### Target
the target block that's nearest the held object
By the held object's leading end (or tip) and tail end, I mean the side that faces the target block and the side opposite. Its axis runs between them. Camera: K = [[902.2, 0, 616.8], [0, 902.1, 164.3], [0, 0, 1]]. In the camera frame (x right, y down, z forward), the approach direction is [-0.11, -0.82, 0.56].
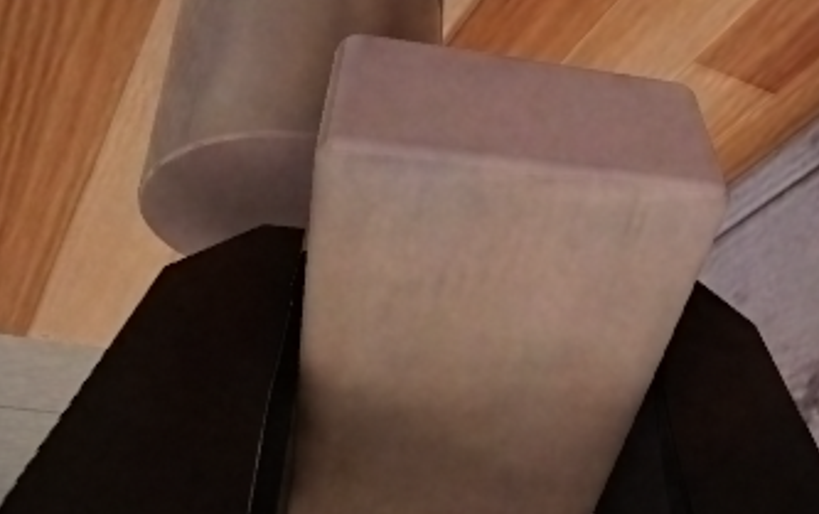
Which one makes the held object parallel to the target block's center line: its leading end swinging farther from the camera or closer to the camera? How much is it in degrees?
16° closer
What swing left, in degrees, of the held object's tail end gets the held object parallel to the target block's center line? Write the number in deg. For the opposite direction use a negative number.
-2
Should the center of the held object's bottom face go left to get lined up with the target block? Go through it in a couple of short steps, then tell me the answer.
Leading end at x=467, y=310, target block at x=295, y=219
Gap along the axis ≈ 10.7 mm
Pushed straight on, it lands at x=465, y=218
Its miss has a component of 169.6 px right
Scale that way ≈ 9.88 px/mm
Offset = 169.6 / 9.88 = 17.2 mm
So: Yes
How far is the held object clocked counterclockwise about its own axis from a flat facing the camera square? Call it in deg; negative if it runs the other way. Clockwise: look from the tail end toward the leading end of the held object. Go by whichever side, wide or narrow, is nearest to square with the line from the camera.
-9
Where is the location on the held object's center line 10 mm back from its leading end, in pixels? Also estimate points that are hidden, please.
x=467, y=392
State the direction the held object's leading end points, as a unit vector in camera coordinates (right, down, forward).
[-0.13, -0.63, 0.77]
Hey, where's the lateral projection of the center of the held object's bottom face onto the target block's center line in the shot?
x=285, y=315
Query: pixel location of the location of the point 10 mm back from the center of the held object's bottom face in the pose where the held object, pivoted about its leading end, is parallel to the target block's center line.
x=468, y=408
